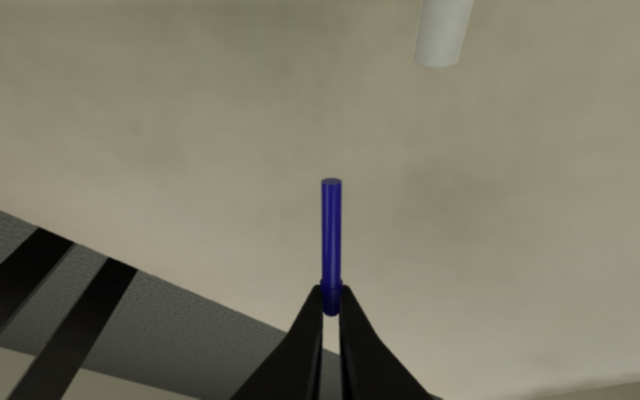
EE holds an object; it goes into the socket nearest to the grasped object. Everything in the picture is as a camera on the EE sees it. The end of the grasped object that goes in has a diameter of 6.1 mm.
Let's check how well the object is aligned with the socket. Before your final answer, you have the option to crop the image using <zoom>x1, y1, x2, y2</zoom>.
<zoom>160, 10, 540, 390</zoom>
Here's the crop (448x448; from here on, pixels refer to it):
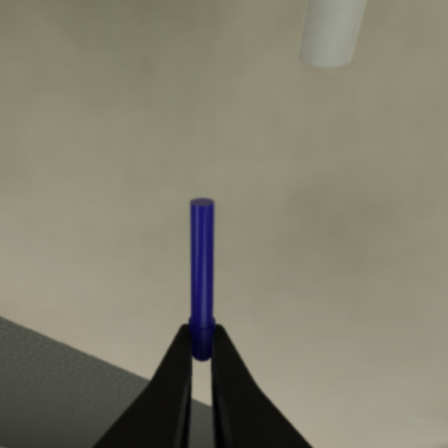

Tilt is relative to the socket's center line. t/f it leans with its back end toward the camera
true

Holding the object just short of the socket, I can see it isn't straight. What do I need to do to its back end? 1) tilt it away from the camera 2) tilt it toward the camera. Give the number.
1

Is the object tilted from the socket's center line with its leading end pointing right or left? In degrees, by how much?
left, 2°

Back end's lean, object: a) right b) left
a

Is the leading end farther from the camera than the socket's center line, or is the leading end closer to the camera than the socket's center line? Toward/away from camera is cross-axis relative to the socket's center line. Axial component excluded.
farther

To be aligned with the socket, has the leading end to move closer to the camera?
yes

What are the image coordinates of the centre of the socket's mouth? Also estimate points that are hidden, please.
(323, 59)

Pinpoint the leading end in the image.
(202, 201)

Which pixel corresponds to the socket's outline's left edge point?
(301, 58)

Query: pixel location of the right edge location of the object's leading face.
(214, 202)

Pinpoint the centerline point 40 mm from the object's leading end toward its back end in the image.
(202, 330)

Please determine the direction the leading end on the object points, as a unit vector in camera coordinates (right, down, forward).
[-0.02, -0.92, -0.40]

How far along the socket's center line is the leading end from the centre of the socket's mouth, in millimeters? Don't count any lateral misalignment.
34.1 mm

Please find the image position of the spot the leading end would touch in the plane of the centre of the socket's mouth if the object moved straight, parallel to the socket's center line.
(200, 51)
